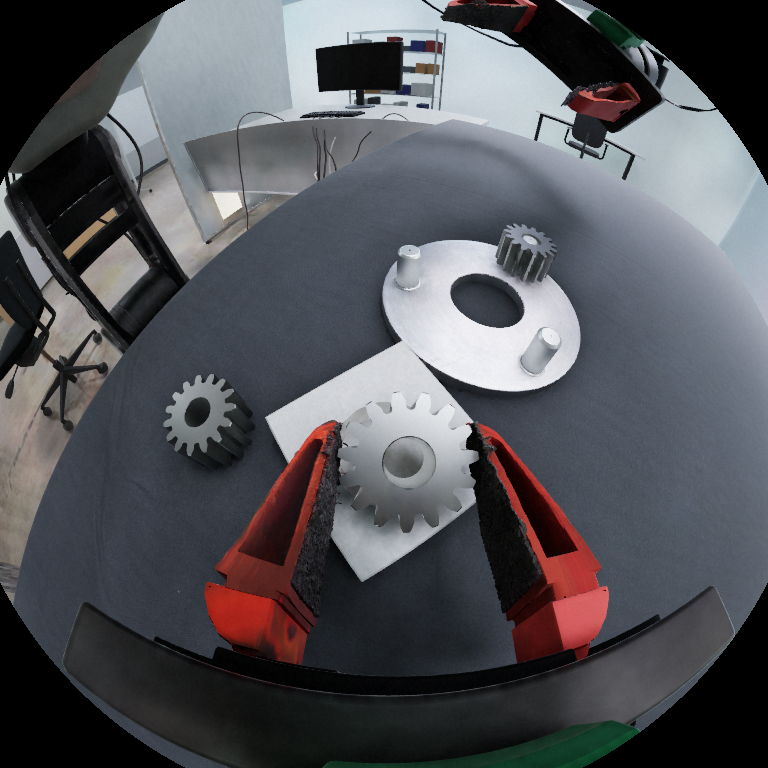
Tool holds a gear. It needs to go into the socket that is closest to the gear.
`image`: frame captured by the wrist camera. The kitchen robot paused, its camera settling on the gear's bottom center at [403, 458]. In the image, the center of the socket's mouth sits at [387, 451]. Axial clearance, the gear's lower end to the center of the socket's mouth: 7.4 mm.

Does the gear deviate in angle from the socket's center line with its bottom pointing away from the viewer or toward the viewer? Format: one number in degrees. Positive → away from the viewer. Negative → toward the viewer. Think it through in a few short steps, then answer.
Bottom at [403, 458]
20 mm back along its center line: [407, 461]
If it were straight, that would be at [407, 440]
The difference has a component of 19.7 px toward the viewer
At about 3.08 px/mm, that's 19.7 / 3.08 = 6.4 mm
Its back end leans asin(6.4 / 20) = 19° that way, so its bottom points away from the viewer
So: 19
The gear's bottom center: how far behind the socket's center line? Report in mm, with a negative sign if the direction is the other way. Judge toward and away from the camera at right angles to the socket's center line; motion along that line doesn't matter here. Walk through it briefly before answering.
Bottom at [403, 458], socket at [387, 451]
Gap along the axis ≈ 7.4 mm
Pushed straight in, it lands at [402, 463]
Its miss has a component of 9.0 px toward the viewer
Scale that way ≈ 2.4 px/mm
Offset = 9.0 / 2.4 = 3.8 mm
So: -3.8
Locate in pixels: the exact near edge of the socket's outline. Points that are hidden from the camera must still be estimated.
[378, 507]
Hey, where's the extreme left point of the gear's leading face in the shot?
[347, 449]
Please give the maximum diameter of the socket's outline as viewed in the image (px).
111 px
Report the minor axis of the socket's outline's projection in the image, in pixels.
106 px
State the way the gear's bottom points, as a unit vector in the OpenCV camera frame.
[0.00, 0.19, 0.98]
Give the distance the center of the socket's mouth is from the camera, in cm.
12.0 cm
